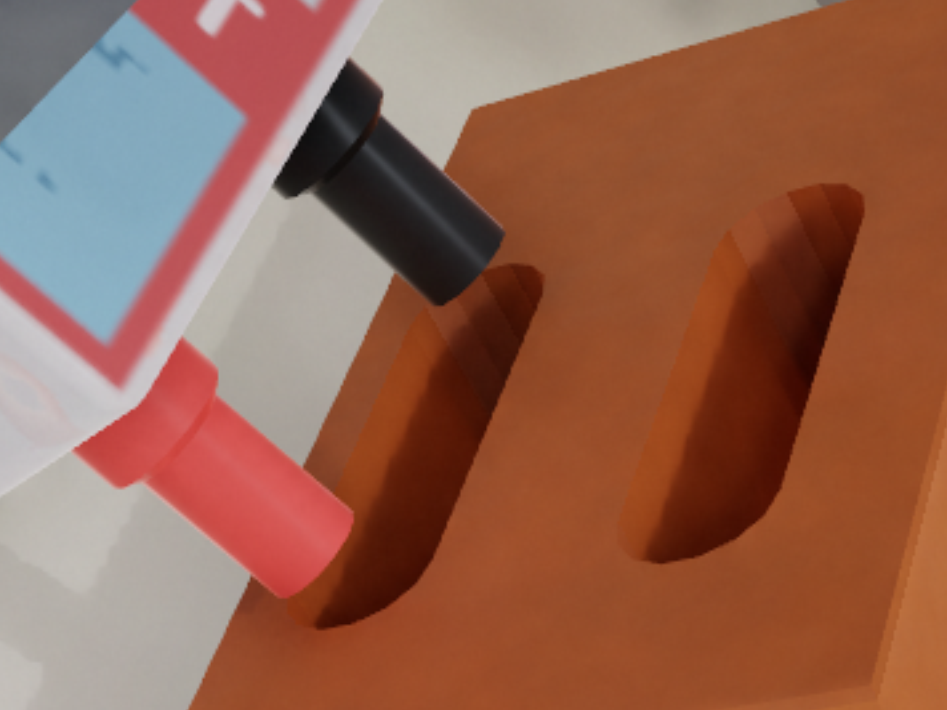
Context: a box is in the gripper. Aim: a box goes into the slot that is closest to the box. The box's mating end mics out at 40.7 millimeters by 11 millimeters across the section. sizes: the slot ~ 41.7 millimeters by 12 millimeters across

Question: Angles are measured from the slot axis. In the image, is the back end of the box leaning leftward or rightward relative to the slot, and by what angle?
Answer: Leftward, 17°
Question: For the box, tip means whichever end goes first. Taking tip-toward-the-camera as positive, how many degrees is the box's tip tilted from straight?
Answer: 11 degrees
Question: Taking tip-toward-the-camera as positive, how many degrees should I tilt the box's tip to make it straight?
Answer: -11 degrees
